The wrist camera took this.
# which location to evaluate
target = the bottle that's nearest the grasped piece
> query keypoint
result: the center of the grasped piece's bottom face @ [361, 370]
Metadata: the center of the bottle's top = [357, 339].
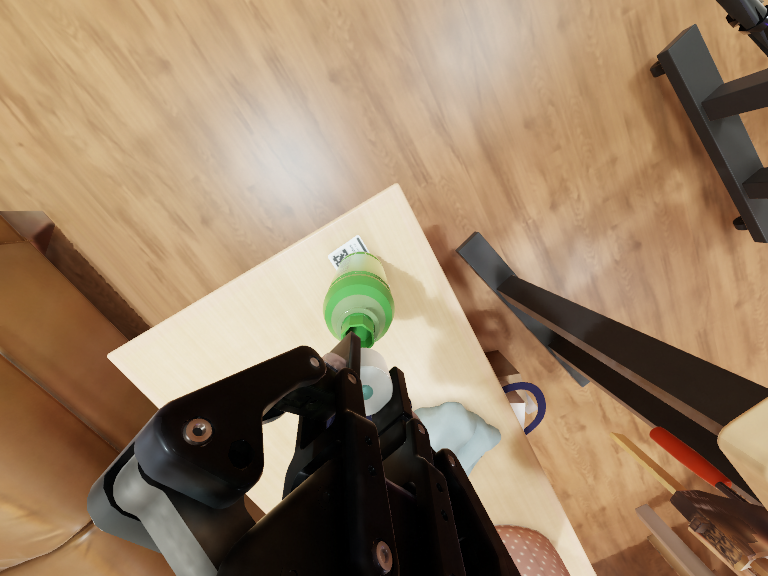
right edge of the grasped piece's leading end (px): [386, 369]
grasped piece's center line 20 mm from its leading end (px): [364, 391]
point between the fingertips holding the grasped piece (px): [366, 362]
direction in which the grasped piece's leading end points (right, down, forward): [-0.15, -0.26, 0.95]
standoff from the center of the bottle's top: 35 mm
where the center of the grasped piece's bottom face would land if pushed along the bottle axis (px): [362, 341]
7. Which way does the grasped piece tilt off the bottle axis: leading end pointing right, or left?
left
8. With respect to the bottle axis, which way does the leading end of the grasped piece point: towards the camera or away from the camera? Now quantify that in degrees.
away, 1°
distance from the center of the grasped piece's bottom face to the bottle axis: 4 mm
